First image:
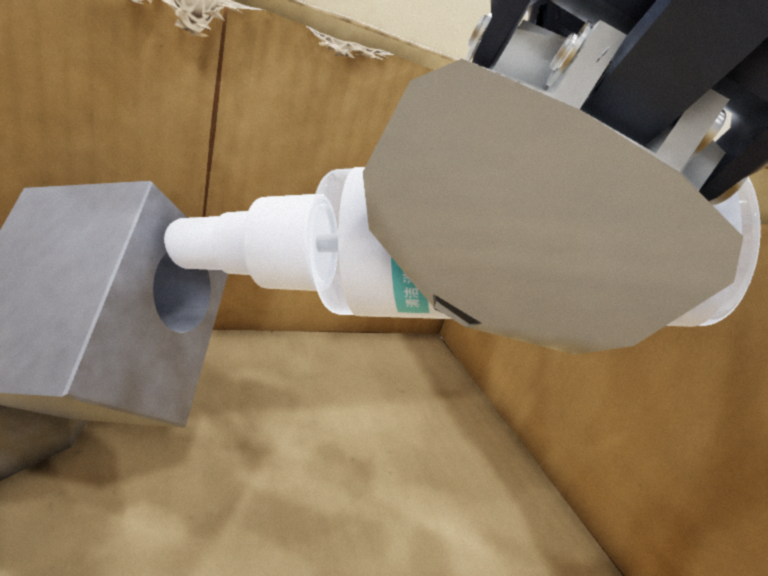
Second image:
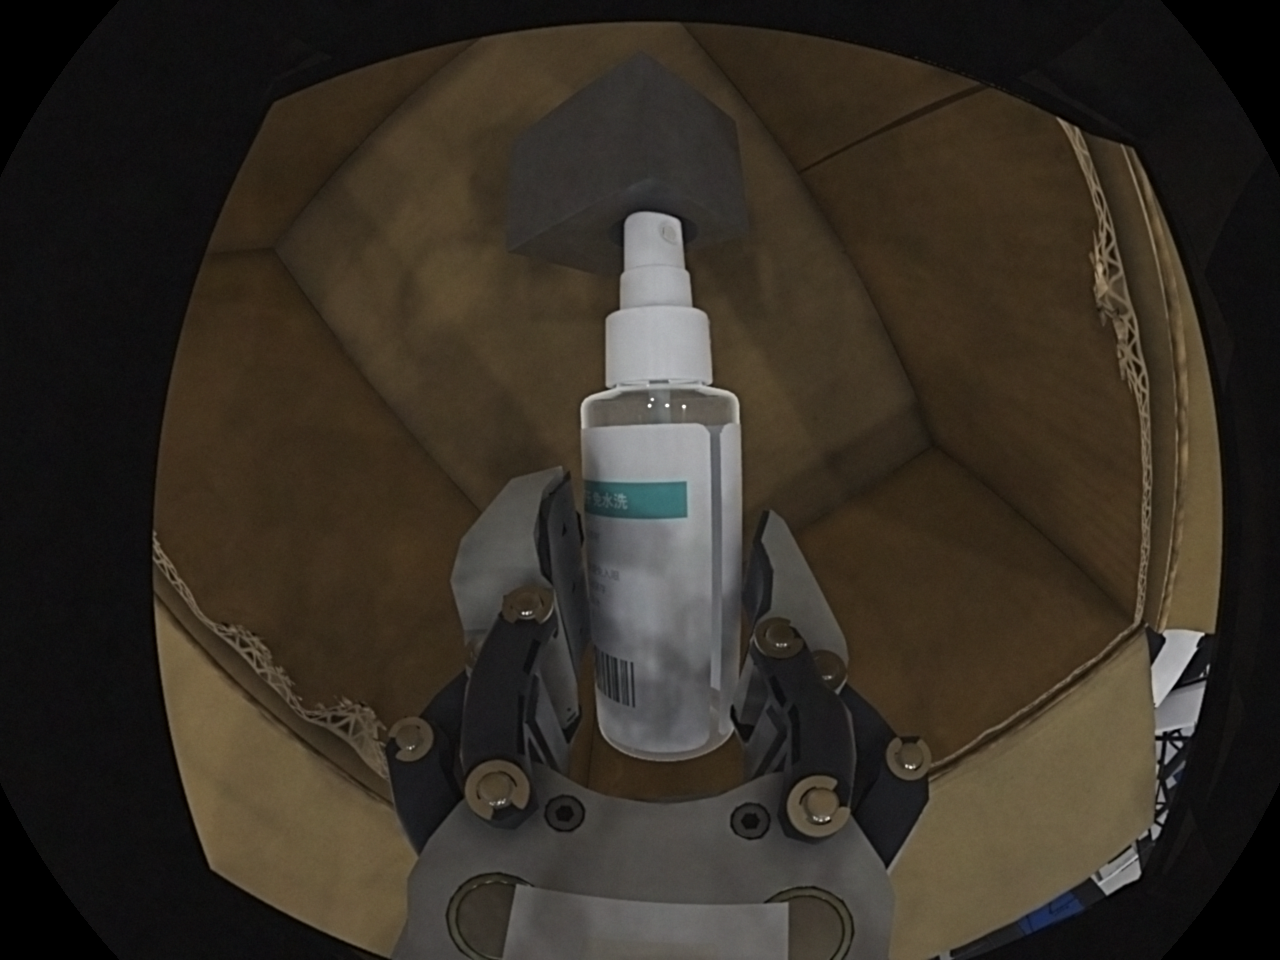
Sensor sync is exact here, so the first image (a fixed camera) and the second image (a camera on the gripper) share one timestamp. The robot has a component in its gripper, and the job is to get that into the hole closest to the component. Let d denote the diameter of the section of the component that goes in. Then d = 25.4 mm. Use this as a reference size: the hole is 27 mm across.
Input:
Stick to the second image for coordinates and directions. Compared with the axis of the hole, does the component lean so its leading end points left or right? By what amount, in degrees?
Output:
0°
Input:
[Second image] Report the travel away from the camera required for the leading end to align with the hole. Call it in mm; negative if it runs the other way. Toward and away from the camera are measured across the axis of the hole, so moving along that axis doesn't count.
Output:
14.8
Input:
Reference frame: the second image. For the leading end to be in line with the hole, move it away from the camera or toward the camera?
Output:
away
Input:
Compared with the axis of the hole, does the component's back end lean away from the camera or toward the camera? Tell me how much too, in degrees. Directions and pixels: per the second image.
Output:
away, 1°
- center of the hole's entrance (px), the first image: [184, 289]
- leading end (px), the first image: [180, 243]
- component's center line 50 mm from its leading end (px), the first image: [342, 243]
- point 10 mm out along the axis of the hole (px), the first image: [213, 289]
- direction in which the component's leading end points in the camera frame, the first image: [-0.98, -0.02, 0.20]
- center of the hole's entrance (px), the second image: [653, 233]
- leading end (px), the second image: [652, 220]
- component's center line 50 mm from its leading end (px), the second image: [659, 406]
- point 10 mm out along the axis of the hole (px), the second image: [654, 263]
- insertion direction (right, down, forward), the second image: [-0.03, -1.00, -0.07]
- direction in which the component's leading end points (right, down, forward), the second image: [-0.03, -1.00, -0.09]
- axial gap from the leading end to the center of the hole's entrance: 3.0 mm
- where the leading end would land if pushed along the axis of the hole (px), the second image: [652, 211]
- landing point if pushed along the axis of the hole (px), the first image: [171, 243]
